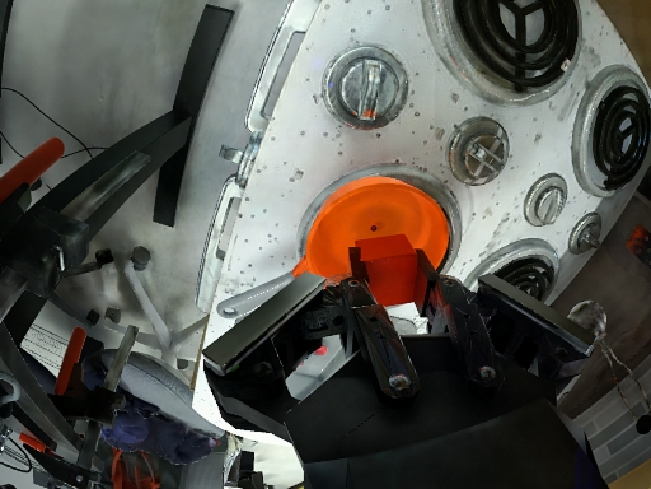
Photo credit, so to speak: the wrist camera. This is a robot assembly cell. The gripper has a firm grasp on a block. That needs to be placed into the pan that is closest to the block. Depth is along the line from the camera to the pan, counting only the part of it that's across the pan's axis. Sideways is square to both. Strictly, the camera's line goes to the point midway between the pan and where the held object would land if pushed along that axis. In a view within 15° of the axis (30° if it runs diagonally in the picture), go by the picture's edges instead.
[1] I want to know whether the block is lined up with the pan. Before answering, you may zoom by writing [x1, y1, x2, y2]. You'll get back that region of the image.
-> [220, 70, 490, 340]
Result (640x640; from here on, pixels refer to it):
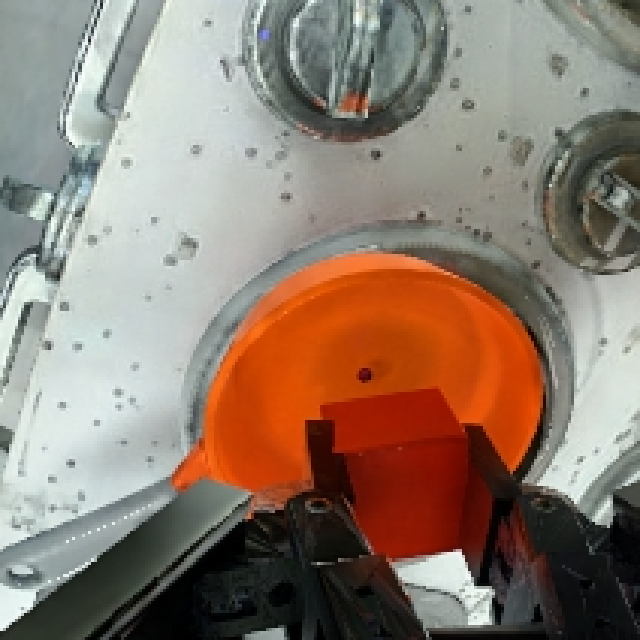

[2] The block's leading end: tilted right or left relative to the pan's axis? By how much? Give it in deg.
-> 0°

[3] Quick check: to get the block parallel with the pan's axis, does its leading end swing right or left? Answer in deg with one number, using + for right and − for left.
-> 0

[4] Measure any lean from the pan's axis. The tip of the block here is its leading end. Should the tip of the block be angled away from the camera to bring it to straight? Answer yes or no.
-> no

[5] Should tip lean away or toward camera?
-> toward

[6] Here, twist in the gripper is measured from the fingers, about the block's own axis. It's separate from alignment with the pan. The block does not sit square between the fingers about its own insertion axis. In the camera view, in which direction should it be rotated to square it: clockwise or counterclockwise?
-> Clockwise
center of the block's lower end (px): (384, 447)
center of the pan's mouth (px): (379, 428)
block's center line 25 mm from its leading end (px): (401, 497)
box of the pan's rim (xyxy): [214, 279, 532, 543]
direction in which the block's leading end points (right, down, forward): [0.02, -0.39, 0.92]
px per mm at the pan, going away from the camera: 3.0
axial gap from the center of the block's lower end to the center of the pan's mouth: 8 mm
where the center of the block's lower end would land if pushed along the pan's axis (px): (378, 429)
